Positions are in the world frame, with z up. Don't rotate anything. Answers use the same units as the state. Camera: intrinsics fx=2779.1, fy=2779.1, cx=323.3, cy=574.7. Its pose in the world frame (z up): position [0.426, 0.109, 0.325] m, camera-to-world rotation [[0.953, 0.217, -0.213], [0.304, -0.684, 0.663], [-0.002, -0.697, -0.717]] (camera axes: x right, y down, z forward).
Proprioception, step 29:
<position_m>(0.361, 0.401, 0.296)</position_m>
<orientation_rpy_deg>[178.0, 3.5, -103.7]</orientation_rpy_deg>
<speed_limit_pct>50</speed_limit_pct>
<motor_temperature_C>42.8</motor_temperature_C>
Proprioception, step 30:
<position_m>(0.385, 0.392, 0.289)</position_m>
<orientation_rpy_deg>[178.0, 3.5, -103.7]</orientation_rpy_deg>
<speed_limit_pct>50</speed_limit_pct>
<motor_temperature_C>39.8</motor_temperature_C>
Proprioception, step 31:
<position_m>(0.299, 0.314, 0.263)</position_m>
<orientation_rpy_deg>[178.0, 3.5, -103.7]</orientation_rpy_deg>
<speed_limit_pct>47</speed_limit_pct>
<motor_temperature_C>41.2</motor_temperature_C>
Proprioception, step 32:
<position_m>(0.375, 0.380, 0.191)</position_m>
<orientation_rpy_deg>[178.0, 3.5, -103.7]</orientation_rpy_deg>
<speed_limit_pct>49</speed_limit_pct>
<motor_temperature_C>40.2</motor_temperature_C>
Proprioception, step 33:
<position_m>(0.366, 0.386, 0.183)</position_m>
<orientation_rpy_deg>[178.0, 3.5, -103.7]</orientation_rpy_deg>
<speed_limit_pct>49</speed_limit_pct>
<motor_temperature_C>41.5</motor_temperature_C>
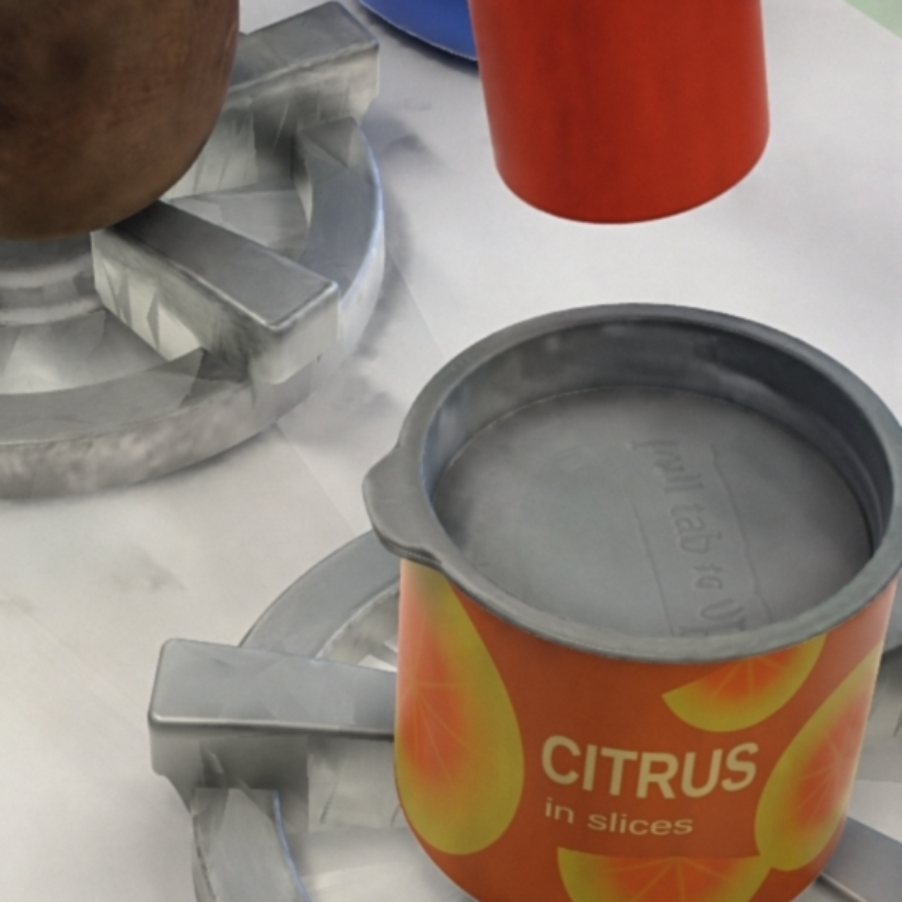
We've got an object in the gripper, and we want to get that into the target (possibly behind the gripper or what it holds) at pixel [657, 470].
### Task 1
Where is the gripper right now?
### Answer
(0.366, 0.386, 0.183)
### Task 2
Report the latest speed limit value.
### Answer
49%
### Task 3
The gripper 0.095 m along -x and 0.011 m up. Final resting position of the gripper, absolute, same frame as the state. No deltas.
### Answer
(0.271, 0.386, 0.194)
